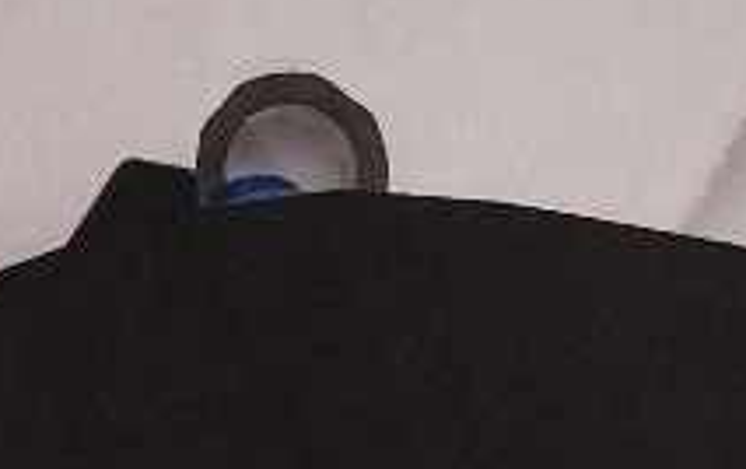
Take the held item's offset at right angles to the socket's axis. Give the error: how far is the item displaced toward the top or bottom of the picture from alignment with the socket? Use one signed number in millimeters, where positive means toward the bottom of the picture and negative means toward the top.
+5 mm

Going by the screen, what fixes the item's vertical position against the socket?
Bring it higher

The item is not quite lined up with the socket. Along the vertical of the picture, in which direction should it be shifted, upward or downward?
Upward

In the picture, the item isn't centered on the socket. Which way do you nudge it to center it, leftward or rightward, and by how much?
Rightward, 4 mm

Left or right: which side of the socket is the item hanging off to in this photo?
left
